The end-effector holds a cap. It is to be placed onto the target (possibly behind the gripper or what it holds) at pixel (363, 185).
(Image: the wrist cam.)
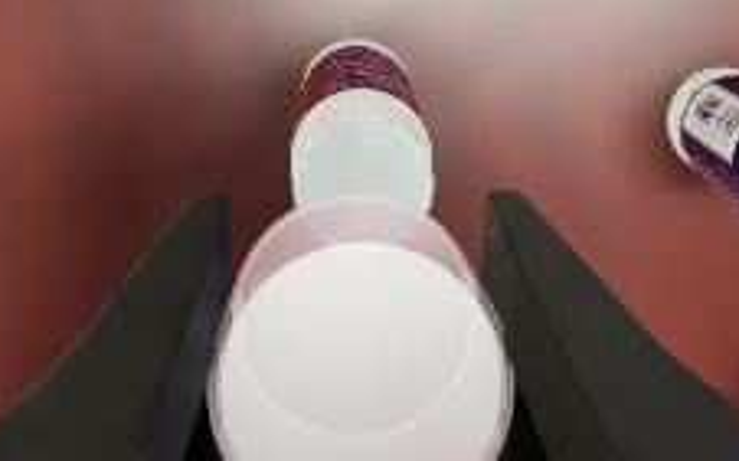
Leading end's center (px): (355, 317)
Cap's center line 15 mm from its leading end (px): (359, 357)
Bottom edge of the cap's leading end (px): (356, 444)
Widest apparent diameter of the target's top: 142 px
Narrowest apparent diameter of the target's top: 137 px
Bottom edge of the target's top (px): (363, 255)
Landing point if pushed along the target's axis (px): (349, 157)
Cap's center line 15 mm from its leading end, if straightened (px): (357, 375)

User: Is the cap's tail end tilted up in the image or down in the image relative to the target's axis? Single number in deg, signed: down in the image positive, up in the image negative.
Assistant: -6

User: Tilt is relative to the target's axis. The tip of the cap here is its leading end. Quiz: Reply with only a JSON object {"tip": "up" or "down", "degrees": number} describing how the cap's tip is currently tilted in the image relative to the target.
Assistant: {"tip": "down", "degrees": 6}

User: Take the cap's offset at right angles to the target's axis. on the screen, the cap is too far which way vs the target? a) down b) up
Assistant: b

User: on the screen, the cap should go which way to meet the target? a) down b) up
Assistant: a
